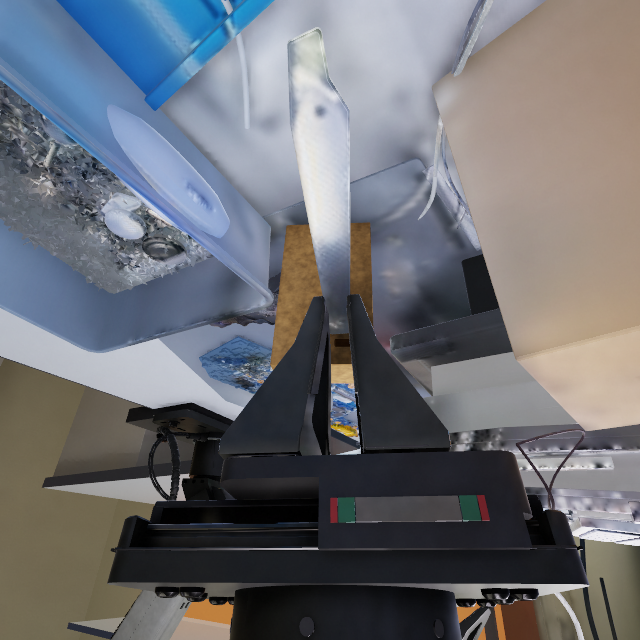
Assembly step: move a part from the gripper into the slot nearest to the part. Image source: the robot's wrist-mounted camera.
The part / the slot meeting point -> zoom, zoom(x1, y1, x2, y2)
zoom(280, 280, 380, 380)
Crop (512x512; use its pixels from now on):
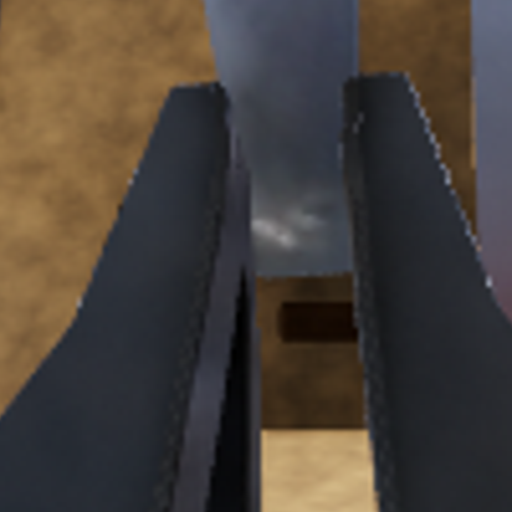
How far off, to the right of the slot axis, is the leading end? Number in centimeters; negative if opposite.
-0.3
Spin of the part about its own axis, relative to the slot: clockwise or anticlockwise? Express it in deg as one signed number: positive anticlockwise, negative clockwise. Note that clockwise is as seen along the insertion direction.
4
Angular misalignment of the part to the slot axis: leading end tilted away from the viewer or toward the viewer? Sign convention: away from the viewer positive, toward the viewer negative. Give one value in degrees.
-6
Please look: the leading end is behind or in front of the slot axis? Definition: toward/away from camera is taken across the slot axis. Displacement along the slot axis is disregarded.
In front
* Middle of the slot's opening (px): [344, 321]
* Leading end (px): [307, 269]
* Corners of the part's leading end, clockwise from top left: [254, 263], [360, 257], [361, 275], [255, 281]
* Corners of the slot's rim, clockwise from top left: [278, 301], [410, 301], [410, 341], [277, 342]
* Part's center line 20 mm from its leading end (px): [296, 127]
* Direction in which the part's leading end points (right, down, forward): [0.09, 0.60, 0.79]
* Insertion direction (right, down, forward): [0.09, 0.52, 0.85]
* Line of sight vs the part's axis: 35 degrees
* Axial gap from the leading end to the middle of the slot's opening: 1.4 cm
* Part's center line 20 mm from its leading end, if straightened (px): [295, 148]
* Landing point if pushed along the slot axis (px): [314, 340]
